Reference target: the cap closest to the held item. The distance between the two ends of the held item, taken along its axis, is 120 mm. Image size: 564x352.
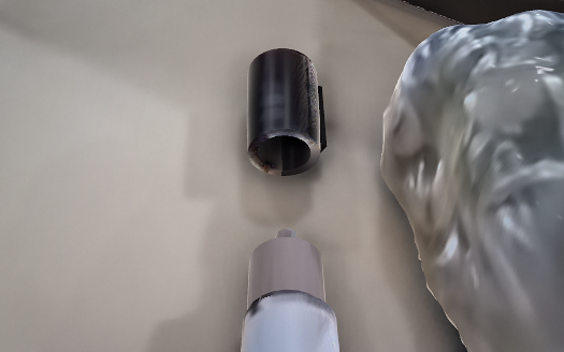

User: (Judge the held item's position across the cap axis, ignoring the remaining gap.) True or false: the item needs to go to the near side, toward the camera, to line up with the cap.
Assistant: False
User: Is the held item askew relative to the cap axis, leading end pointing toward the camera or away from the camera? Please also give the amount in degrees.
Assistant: 10° away
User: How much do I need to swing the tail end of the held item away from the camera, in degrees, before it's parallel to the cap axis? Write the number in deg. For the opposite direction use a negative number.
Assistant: 10
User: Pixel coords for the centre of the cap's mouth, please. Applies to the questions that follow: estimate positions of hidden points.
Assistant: (284, 153)
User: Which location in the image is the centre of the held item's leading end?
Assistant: (286, 231)
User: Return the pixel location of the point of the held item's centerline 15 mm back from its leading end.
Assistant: (286, 282)
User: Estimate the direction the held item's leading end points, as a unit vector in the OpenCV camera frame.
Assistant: [-0.04, -0.59, 0.80]
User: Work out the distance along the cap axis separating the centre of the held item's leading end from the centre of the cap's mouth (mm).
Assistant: 26.2
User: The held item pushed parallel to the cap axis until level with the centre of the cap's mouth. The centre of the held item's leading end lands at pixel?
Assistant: (285, 146)
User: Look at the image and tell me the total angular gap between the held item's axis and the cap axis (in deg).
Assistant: 10
